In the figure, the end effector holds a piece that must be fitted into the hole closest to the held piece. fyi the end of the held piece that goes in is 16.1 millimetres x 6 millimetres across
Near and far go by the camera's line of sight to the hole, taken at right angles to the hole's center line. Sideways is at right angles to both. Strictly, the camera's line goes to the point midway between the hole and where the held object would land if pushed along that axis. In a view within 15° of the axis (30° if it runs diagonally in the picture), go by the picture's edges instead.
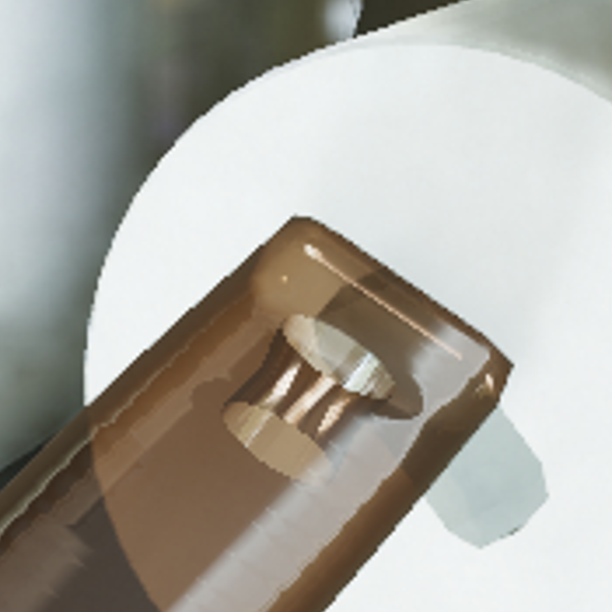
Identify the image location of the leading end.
(389, 314)
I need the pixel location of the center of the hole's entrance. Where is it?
(430, 408)
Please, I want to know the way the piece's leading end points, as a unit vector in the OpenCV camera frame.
[0.25, -0.24, 0.94]
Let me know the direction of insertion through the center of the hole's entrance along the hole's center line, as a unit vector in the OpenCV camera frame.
[0.35, -0.16, 0.92]
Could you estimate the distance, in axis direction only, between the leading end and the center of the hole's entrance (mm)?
2.4 mm
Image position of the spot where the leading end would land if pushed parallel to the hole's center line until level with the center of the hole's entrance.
(403, 308)
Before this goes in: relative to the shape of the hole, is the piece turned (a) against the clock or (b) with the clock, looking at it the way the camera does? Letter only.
a
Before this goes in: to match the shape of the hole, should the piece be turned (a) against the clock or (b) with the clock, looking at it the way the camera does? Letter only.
b
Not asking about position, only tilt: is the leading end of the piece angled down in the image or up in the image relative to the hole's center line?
Up
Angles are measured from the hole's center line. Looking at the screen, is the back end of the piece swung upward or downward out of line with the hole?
downward
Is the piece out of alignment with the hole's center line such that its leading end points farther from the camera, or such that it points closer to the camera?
Farther
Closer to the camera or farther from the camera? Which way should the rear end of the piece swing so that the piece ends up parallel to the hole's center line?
Farther
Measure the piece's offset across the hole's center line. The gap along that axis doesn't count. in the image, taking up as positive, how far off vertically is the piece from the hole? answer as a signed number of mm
+5.8 mm
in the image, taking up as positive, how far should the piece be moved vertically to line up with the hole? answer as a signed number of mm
-5.8 mm
